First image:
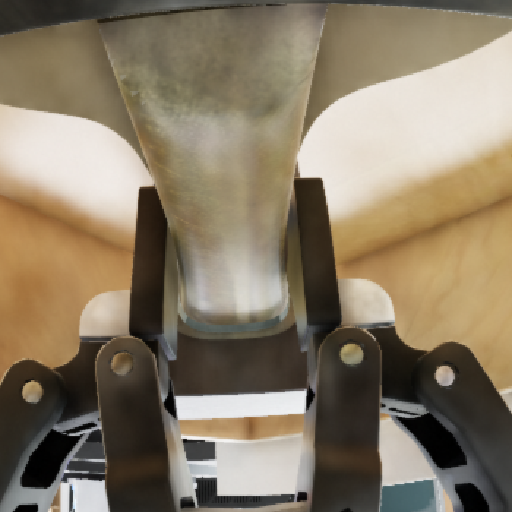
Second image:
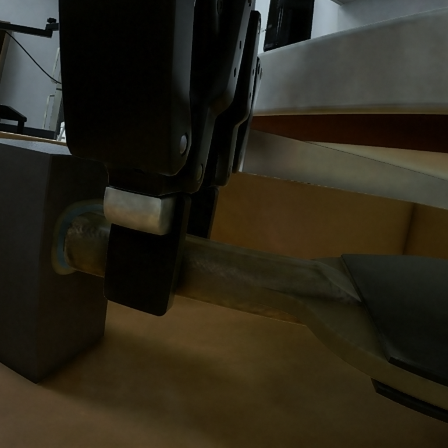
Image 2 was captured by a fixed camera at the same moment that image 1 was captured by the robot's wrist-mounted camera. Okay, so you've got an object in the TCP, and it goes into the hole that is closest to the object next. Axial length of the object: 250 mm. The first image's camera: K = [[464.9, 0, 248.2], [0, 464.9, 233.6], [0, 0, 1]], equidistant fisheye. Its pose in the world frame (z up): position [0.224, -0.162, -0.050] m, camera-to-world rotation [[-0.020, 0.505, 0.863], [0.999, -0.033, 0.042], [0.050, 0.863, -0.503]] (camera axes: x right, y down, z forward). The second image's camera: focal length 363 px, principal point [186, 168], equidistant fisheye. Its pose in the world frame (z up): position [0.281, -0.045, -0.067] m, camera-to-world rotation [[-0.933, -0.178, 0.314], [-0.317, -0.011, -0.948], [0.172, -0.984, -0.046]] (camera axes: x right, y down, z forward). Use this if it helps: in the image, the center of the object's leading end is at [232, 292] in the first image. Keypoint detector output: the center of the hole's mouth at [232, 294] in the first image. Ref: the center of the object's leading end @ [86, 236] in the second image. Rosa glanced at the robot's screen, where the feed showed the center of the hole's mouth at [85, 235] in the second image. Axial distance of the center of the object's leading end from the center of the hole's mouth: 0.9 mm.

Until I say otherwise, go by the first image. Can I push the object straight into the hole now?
Yes. It's lined up and straight, so slide it straight in.
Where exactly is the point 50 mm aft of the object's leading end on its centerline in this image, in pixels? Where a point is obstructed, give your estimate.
[227, 201]
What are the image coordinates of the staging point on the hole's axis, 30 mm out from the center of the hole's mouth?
[230, 247]
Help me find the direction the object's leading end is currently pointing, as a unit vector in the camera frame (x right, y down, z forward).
[-0.01, 0.50, 0.87]
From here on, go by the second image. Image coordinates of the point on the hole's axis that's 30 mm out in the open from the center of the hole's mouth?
[154, 256]
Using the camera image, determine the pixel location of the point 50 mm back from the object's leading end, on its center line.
[210, 270]
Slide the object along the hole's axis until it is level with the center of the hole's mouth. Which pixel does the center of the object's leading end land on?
[85, 235]
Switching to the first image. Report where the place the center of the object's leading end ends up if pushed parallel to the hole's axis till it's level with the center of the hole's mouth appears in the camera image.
[232, 293]
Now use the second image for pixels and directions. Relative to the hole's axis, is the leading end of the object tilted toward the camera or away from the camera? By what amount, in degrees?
0°
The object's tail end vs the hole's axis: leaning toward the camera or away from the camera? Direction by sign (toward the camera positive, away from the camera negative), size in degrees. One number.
0
